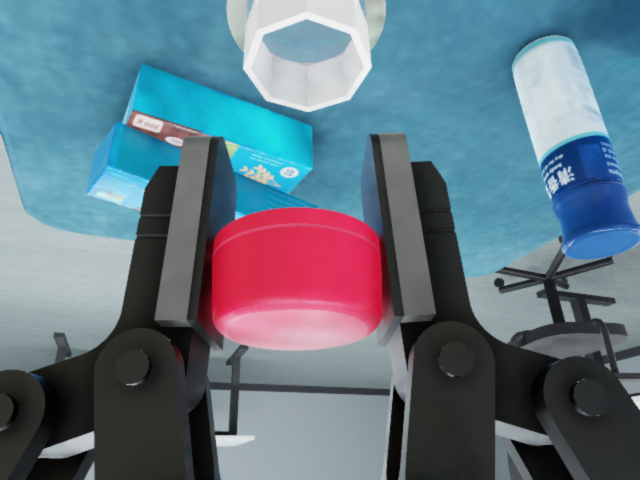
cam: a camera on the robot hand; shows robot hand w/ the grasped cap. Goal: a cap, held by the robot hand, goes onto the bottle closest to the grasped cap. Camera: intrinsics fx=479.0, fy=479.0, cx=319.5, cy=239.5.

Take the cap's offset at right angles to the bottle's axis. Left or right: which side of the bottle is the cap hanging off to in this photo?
left
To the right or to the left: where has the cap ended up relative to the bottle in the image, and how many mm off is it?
To the left, 2.3 mm
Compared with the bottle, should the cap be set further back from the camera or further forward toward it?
Further forward
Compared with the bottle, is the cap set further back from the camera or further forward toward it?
Further back
